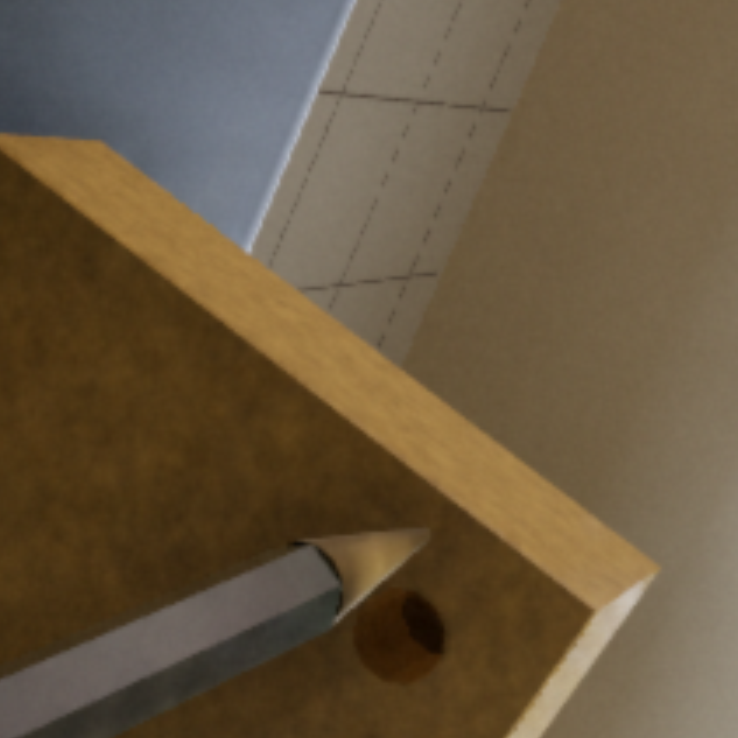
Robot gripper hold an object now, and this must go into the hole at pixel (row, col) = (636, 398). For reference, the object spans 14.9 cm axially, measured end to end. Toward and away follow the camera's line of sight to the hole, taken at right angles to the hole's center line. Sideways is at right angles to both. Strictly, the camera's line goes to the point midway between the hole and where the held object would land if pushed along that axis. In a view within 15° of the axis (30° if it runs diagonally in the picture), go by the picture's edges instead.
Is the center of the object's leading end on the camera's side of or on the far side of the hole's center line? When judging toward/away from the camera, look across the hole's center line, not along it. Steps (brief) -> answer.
Leading end at (426, 533), hole at (398, 636)
Gap along the axis ≈ 7.4 mm
Pushed straight in, it lands at (456, 520)
Its miss has a component of 102.2 px towards the camera
Scale that way ≈ 11.46 px/mm
Offset = 102.2 / 11.46 = 8.9 mm
Final answer: Camera's side
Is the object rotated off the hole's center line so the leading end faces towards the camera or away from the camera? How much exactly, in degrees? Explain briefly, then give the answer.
Leading end at (426, 533)
30 mm back along its center line: (180, 647)
If it were straight, that would be at (273, 599)
The difference has a component of 111.6 px away from the camera
At about 13.87 px/mm, that's 111.6 / 13.87 = 8.0 mm
Its back end leans asin(8.0 / 30) = 15° that way, so its leading end points towards the camera
Final answer: Towards, 15°
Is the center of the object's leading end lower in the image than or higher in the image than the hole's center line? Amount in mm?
Higher, 6.3 mm
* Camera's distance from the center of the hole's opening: 17.7 cm
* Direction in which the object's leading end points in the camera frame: [0.54, -0.14, 0.83]
